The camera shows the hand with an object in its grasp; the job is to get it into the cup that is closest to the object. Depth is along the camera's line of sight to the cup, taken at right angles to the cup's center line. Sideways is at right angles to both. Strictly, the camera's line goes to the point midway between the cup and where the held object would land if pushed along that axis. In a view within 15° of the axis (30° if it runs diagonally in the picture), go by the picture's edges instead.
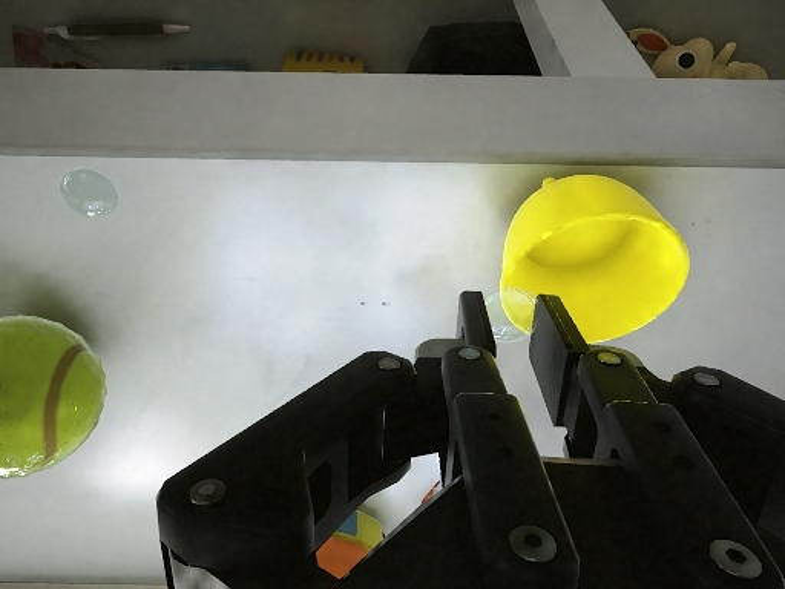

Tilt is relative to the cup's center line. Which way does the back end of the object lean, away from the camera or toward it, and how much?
Toward the camera, 8.3 degrees.

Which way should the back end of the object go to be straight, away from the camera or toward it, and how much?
Away from the camera, 8.3 degrees.

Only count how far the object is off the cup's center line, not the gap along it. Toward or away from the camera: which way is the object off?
Toward the camera

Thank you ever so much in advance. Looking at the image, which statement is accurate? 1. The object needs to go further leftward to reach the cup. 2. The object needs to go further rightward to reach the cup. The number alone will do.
2
